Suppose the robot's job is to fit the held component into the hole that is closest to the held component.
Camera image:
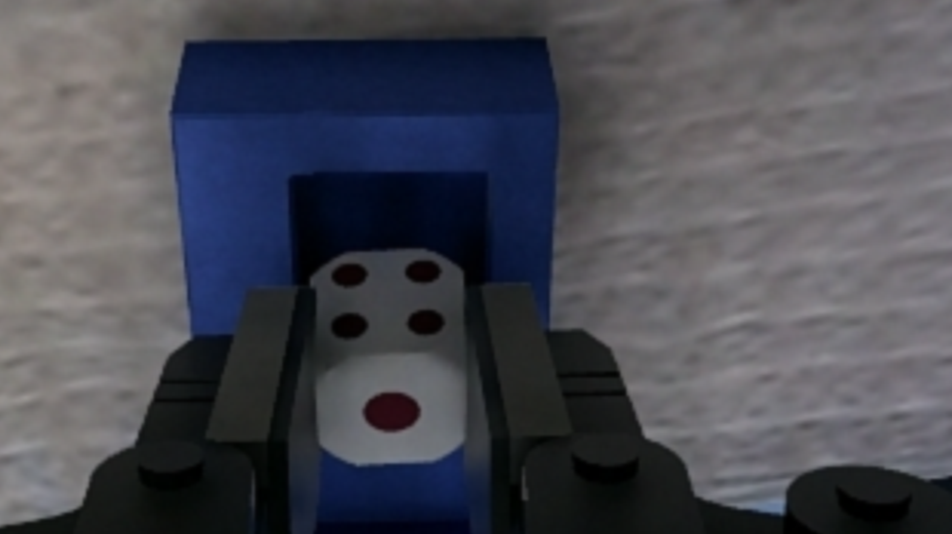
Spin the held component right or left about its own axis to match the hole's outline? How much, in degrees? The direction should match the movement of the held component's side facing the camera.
Right, 2 degrees
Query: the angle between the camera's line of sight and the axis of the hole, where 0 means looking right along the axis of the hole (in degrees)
37 degrees
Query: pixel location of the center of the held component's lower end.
(389, 303)
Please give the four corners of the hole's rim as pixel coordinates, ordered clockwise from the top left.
(286, 173), (494, 170), (490, 332), (295, 335)
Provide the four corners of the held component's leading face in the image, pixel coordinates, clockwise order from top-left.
(310, 250), (460, 243), (463, 353), (321, 359)
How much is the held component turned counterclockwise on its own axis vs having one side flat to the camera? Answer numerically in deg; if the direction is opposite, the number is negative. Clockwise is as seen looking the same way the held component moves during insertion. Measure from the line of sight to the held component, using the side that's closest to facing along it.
2
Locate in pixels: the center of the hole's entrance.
(391, 255)
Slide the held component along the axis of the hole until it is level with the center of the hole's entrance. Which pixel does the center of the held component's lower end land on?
(389, 296)
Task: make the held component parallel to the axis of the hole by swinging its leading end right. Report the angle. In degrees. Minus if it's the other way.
0
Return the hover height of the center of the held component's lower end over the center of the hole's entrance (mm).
1.2 mm
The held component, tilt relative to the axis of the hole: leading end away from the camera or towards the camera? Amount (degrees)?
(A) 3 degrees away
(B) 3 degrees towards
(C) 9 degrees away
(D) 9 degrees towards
B
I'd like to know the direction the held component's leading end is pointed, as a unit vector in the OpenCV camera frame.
[-0.03, -0.55, 0.83]
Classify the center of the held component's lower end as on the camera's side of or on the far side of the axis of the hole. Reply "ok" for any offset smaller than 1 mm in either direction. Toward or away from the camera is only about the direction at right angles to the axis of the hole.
Far side
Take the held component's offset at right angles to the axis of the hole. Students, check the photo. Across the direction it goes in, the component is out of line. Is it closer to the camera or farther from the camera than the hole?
Farther
